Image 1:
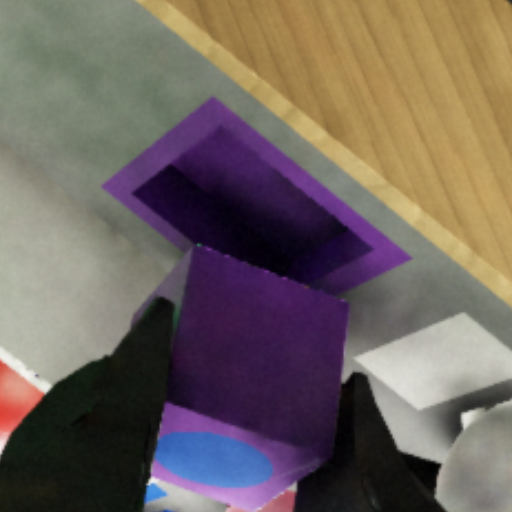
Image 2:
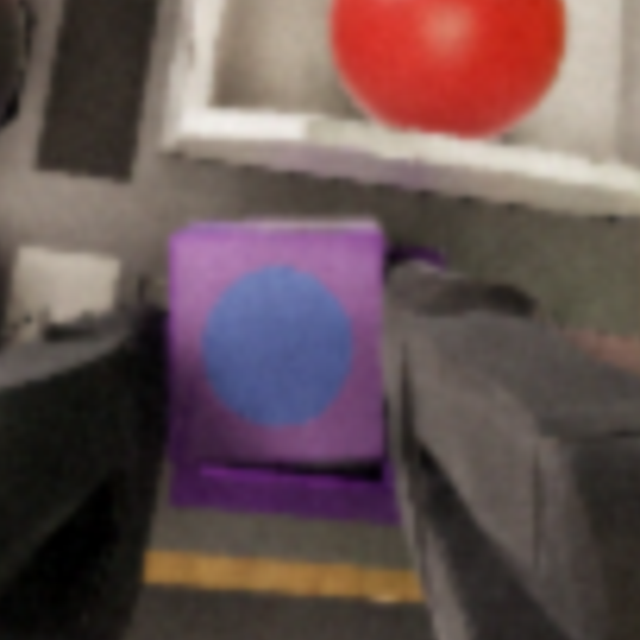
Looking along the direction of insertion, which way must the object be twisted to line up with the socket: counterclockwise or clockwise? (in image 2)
clockwise
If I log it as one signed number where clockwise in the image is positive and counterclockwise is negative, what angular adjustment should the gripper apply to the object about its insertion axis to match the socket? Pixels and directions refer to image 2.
9°
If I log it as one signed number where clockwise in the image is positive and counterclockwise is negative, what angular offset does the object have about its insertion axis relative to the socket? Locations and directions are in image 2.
-9°
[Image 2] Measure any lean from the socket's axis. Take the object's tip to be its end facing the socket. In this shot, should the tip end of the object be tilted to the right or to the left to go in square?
It should be tilted to the left.
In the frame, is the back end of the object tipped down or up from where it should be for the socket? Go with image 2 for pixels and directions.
down
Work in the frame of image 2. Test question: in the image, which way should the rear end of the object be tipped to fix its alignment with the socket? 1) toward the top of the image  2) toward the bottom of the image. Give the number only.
1
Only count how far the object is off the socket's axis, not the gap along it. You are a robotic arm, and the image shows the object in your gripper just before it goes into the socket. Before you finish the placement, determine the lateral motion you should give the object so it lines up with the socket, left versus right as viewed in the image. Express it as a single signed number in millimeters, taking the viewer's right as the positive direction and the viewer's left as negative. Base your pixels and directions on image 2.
+5.7 mm
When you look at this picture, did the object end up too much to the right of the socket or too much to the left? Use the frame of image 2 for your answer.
left
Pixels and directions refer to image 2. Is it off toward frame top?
Yes
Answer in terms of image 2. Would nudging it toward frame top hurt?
Yes
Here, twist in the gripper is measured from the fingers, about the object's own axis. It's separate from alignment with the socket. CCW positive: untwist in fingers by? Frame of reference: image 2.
+2°
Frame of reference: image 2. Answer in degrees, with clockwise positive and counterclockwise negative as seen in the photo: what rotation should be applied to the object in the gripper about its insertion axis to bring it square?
-2°
